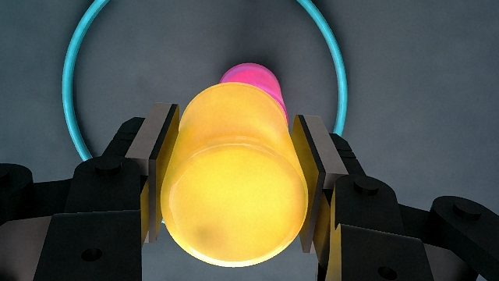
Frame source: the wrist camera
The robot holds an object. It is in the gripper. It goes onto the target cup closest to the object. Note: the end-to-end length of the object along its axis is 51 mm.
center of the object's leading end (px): (233, 135)
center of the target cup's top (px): (253, 125)
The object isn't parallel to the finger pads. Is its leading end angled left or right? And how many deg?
0 degrees
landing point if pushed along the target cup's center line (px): (233, 117)
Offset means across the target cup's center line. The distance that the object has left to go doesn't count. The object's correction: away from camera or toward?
Away from the camera.
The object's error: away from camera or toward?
Toward the camera.
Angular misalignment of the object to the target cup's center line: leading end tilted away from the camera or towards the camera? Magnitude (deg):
0 degrees
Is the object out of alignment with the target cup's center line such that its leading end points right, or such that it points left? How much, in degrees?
0 degrees
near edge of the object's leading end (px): (229, 82)
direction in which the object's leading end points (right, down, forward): [-0.04, -0.33, 0.94]
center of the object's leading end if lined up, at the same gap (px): (256, 144)
